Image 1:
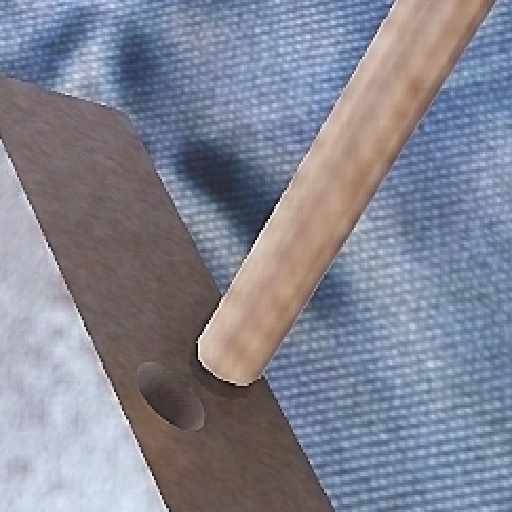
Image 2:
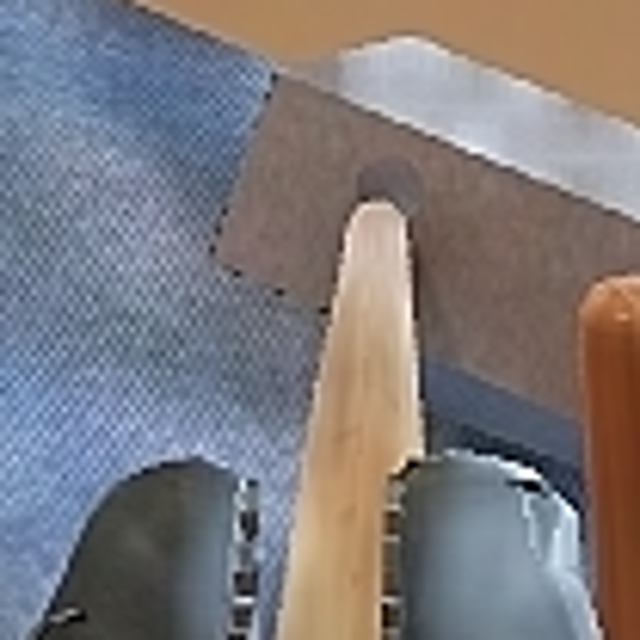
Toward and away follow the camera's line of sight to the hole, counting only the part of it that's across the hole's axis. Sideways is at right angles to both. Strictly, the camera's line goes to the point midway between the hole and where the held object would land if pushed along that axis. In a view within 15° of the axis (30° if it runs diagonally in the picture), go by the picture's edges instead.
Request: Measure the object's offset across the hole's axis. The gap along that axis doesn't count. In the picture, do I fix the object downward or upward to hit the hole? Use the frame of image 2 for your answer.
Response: Fix it upward in the picture.
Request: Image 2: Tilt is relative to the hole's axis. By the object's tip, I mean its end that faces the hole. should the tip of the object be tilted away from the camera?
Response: no
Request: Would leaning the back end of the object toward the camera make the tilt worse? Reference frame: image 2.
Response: Yes
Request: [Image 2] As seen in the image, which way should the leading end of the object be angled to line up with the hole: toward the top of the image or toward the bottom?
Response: bottom
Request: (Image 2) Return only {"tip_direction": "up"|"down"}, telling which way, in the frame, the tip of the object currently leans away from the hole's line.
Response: {"tip_direction": "up"}
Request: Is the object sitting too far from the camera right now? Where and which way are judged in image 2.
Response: Yes
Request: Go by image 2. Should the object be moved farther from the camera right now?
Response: No
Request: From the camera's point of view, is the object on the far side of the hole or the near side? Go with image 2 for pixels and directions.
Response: The far side
